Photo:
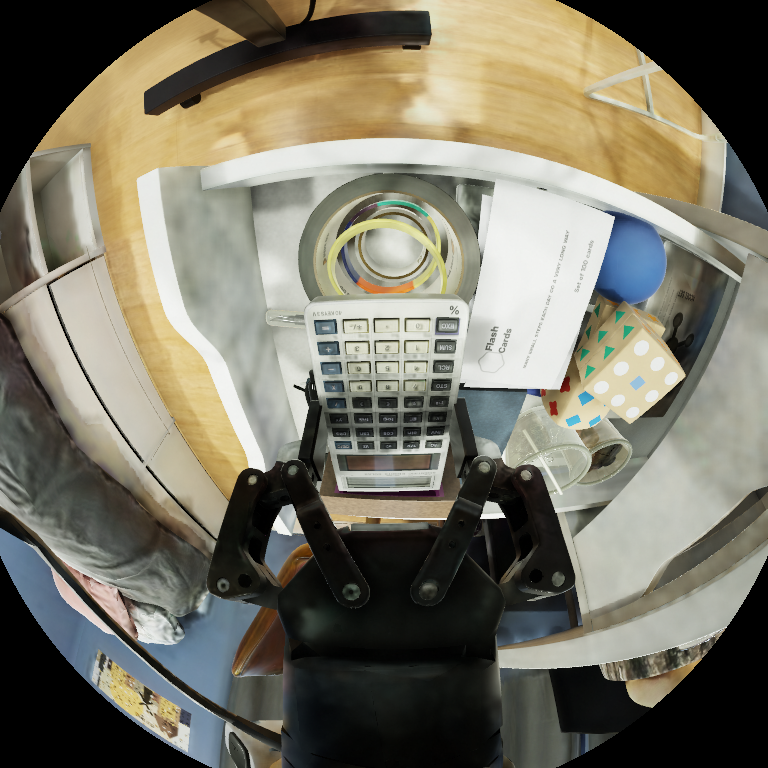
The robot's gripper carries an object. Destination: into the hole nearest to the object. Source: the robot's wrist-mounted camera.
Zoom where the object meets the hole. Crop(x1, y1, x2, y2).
crop(210, 240, 530, 560)
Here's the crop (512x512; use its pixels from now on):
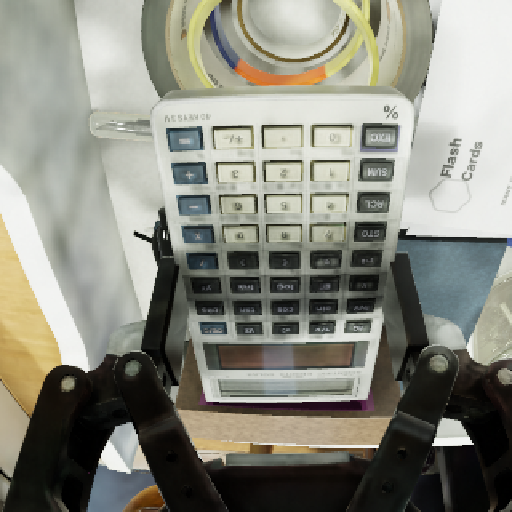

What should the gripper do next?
Roll the object 3° clockwise, as seen from its back end. Then guide it straight in.
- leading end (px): [286, 392]
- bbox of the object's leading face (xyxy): [207, 379, 366, 401]
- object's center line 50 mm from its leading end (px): [285, 314]
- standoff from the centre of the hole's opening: 4 mm
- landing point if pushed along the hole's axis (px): [286, 396]
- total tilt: 2°
